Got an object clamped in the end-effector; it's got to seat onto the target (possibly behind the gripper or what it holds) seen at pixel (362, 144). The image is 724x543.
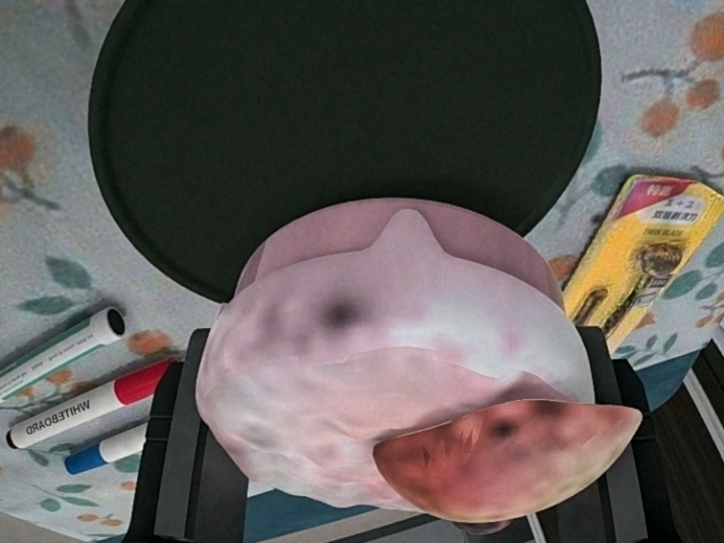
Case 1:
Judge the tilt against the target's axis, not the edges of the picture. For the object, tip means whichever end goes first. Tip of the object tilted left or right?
Right

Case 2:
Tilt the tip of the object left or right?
Left

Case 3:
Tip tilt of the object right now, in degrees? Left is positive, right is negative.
-17°

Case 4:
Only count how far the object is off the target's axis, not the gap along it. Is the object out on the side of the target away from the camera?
Yes

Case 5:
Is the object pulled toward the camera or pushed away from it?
pushed
